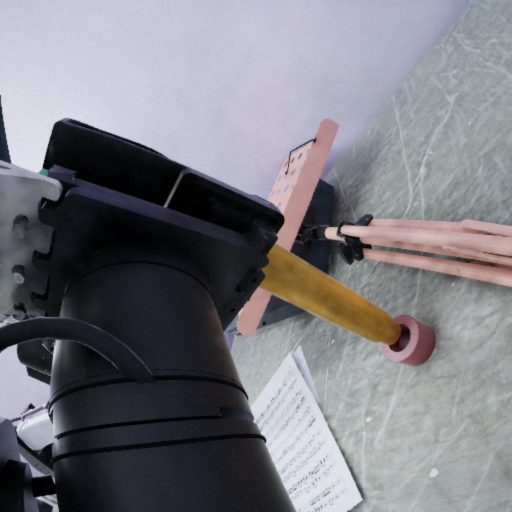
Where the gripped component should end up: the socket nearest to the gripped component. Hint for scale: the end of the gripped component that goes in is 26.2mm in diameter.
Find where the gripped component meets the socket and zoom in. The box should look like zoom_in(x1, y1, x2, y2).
zoom_in(320, 280, 440, 400)
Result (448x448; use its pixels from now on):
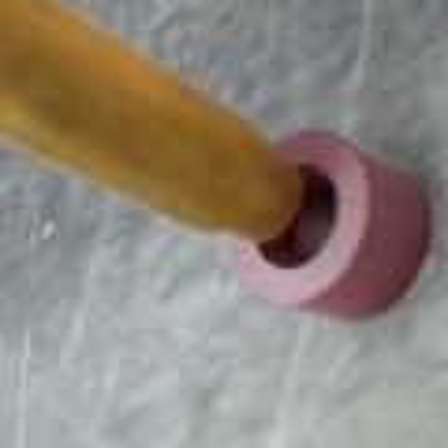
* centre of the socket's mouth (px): [295, 216]
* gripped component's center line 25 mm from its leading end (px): [212, 170]
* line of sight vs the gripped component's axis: 42°
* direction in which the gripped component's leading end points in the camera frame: [0.85, 0.47, 0.23]
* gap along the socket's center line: 0.0039 m
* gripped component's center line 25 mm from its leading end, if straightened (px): [208, 180]
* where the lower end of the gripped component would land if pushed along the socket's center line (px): [278, 204]
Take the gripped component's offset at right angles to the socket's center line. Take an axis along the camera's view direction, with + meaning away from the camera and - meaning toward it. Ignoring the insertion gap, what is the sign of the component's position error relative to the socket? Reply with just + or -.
+
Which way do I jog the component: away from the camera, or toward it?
toward
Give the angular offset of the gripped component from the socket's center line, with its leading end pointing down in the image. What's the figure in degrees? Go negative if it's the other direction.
6
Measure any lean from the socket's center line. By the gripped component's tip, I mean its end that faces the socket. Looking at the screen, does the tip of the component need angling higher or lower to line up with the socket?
Higher
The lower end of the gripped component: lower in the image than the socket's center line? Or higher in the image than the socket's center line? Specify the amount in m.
0.0014 m higher
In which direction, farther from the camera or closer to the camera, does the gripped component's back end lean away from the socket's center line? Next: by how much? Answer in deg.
0°
